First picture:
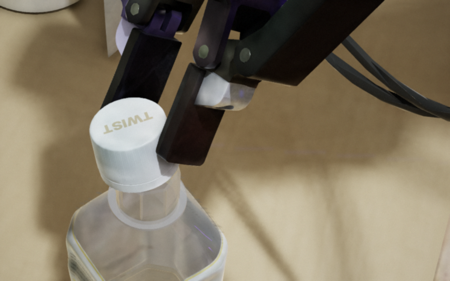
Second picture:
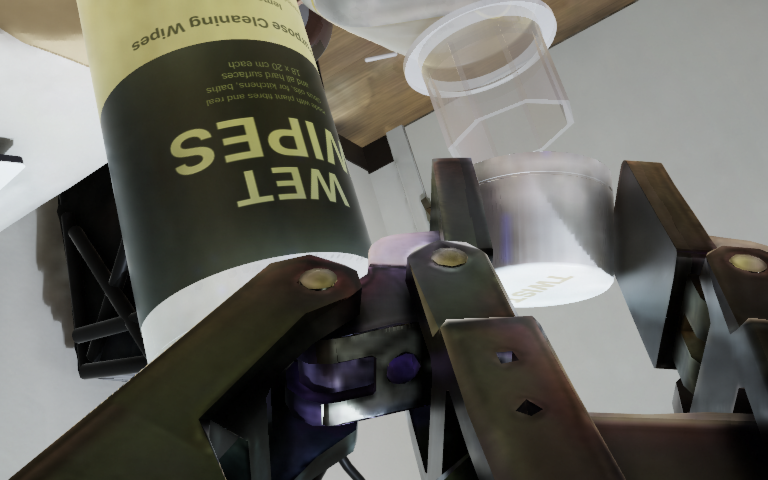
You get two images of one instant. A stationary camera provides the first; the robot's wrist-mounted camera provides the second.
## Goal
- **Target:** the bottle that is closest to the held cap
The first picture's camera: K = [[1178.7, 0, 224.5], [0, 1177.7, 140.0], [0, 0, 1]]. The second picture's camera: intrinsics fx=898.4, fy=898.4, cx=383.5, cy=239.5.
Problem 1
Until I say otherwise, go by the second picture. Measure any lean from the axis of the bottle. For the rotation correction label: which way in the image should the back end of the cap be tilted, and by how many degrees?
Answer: Right, 15°
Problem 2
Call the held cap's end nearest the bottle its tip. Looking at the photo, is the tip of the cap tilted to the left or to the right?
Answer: To the right.
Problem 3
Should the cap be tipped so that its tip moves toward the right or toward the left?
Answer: Its tip should move toward the left.
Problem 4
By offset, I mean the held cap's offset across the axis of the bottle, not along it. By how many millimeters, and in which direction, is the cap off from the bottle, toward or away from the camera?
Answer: 4.8 mm away from the camera
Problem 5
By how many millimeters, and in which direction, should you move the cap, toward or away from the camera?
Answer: 4.8 mm toward the camera
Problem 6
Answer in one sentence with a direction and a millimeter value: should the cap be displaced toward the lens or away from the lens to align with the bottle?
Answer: It should be displaced 4.8 mm toward the lens.
